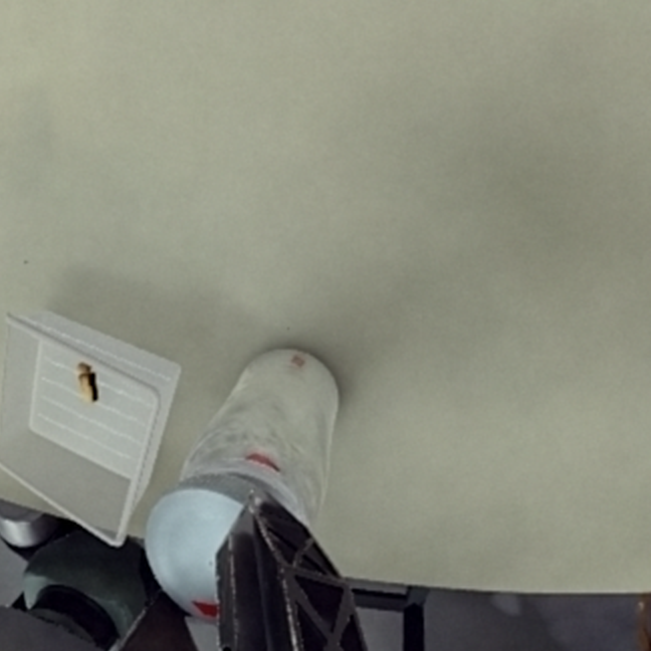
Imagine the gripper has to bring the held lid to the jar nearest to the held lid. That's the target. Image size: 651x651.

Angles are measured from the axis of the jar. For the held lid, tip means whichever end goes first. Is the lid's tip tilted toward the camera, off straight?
No.
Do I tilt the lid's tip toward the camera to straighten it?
Yes.
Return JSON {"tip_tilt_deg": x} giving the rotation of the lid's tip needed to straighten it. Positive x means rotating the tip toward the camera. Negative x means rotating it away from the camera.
{"tip_tilt_deg": 5}
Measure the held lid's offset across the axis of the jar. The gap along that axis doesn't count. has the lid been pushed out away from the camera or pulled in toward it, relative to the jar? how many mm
pushed out away from the camera, 2.2 mm
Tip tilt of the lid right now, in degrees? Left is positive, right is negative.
-15°
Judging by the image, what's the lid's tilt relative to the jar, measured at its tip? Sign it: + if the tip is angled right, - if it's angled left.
15°
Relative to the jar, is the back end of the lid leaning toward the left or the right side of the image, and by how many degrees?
Toward the left side, 15 degrees
